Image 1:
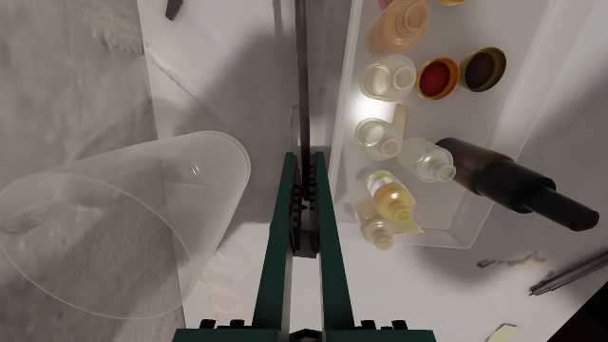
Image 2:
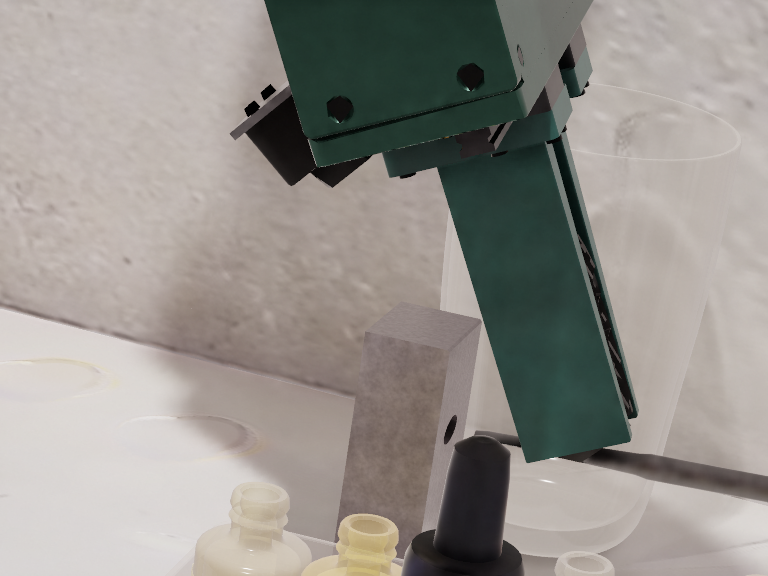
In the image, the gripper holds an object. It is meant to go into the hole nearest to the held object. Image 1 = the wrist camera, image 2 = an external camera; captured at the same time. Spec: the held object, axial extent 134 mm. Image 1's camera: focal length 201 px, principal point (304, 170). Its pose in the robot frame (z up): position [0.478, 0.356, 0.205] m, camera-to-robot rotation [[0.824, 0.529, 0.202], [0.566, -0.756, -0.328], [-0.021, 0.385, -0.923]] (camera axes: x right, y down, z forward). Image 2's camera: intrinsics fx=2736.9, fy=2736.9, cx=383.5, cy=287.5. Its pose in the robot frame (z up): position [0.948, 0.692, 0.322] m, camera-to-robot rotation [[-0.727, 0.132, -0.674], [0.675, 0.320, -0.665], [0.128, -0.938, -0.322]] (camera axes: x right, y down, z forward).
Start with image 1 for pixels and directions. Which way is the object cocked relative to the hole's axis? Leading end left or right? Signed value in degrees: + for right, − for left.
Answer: 6.8

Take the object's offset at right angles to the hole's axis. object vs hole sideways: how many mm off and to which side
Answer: 4.3 mm, right

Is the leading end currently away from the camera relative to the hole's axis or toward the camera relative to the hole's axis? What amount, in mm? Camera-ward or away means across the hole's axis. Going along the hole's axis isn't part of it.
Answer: Toward, 2.0 mm
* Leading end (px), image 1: (307, 200)
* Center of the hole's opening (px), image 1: (300, 207)
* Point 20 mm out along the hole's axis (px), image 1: (302, 180)
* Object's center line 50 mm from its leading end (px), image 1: (304, 121)
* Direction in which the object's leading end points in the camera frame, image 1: [0.04, 0.92, 0.38]
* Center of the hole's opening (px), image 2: (450, 429)
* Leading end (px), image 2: (474, 433)
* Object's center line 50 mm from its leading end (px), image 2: (691, 474)
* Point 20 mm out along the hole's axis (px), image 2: (533, 449)
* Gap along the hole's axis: 6.8 mm
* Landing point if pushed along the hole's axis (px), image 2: (446, 426)
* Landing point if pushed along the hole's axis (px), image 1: (306, 209)

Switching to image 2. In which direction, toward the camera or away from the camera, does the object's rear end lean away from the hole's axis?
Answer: Away
